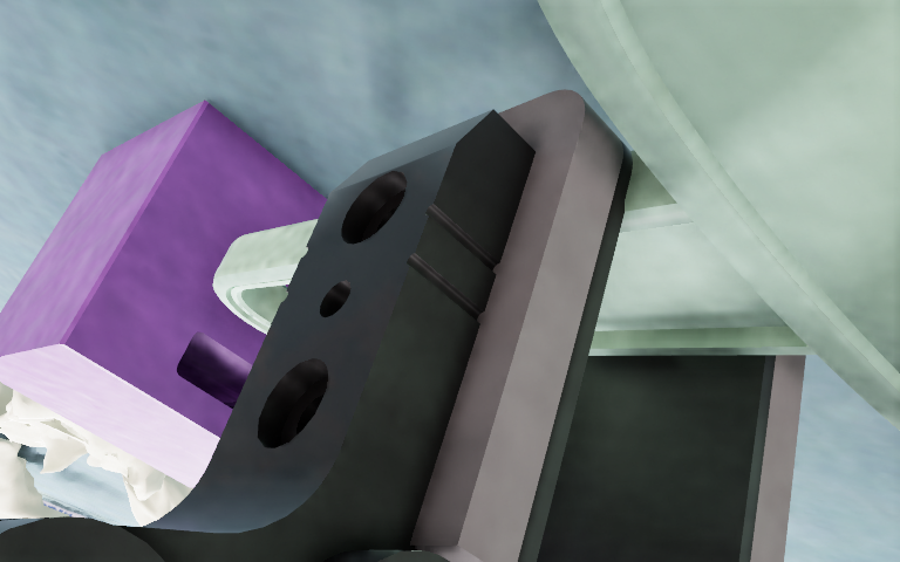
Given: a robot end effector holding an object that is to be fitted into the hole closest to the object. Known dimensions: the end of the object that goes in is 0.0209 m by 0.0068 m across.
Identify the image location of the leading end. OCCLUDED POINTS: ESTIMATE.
(253, 300)
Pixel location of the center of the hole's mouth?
(242, 386)
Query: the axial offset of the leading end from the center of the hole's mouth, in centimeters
1.63 cm
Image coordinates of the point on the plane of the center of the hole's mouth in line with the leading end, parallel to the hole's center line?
(195, 313)
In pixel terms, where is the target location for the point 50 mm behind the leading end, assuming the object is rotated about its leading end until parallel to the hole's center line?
(518, 243)
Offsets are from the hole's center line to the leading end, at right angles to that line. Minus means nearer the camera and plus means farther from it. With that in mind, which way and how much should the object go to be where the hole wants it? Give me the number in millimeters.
+5.9 mm
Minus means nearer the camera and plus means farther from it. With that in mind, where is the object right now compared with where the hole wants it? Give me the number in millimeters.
-5.9 mm
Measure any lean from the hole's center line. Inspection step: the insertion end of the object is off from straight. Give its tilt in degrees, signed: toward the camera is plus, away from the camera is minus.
-1.7°
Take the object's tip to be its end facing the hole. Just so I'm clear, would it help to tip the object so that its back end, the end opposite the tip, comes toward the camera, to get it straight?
No
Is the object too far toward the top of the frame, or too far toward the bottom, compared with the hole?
Too far toward the top
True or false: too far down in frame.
False
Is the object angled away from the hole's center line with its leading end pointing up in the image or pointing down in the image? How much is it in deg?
up, 3.7 degrees
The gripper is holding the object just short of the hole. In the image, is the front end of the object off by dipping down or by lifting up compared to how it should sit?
up
